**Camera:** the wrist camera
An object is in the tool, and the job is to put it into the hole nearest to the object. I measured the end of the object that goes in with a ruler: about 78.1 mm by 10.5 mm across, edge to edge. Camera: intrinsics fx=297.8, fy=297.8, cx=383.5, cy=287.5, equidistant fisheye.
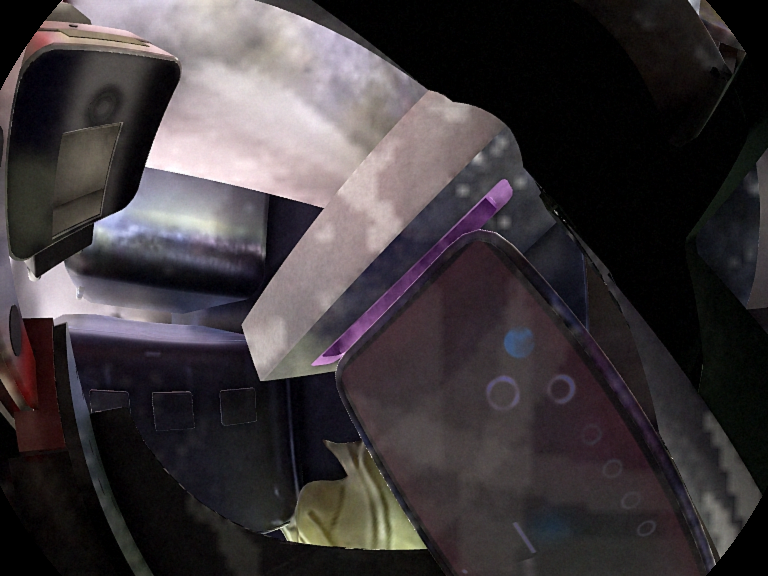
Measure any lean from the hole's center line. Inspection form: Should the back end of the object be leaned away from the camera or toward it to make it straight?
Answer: The back end should be leaned 4° away from the camera.
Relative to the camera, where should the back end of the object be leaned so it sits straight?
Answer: Away from the camera
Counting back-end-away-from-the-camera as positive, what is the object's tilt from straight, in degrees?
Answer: -4 degrees
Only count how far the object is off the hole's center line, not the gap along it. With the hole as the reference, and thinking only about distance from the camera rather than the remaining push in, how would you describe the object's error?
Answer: Further from the camera than the target
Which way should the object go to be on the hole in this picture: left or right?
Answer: right
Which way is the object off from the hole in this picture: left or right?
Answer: left
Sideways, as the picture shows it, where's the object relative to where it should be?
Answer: Too far left
